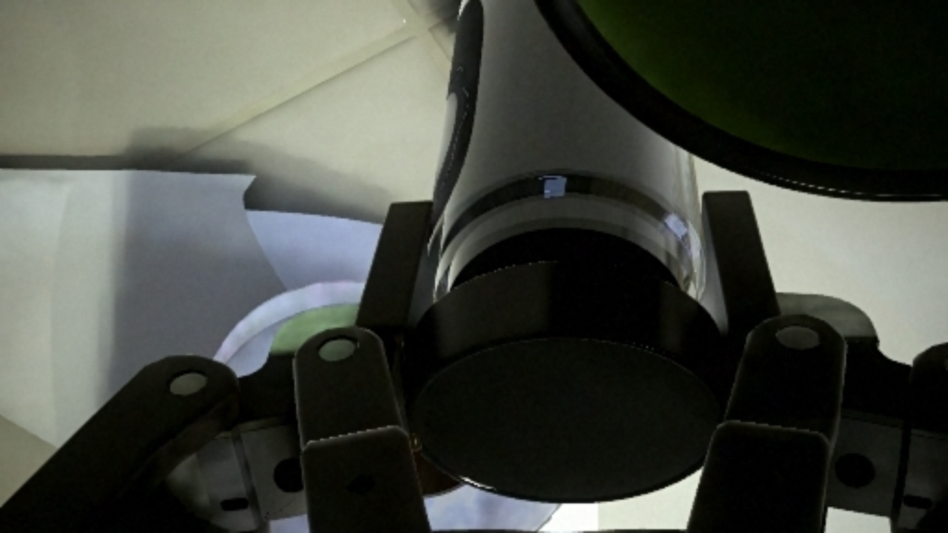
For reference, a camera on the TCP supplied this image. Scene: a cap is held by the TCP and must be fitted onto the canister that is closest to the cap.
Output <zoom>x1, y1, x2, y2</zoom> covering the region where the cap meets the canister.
<zoom>340, 63, 810, 533</zoom>
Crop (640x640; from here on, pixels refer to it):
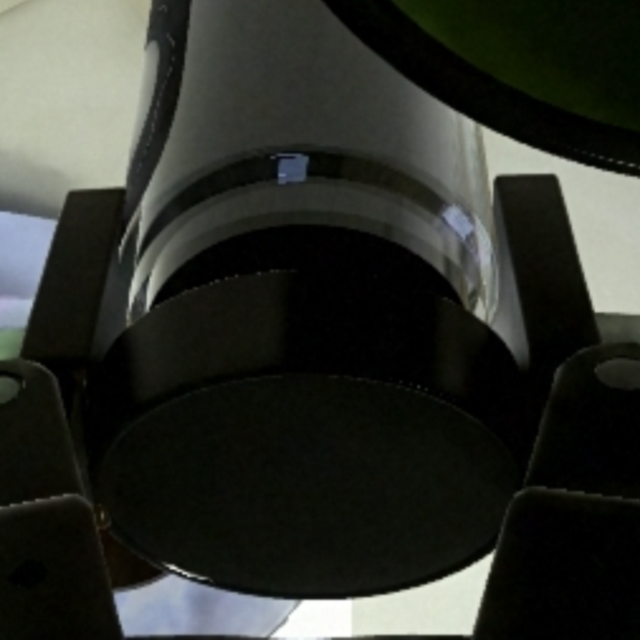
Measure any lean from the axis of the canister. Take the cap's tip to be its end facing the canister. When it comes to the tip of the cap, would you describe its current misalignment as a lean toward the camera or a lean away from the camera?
Toward
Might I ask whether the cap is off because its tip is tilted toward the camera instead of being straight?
Yes
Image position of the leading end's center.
[307, 402]
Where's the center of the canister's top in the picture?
[306, 313]
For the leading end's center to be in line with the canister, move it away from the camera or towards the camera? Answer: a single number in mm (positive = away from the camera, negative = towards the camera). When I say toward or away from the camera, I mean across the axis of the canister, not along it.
0
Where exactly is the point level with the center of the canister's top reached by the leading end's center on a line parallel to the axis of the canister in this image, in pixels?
[307, 316]
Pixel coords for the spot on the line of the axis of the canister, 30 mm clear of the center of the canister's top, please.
[305, 526]
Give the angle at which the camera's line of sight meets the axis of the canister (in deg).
44.0
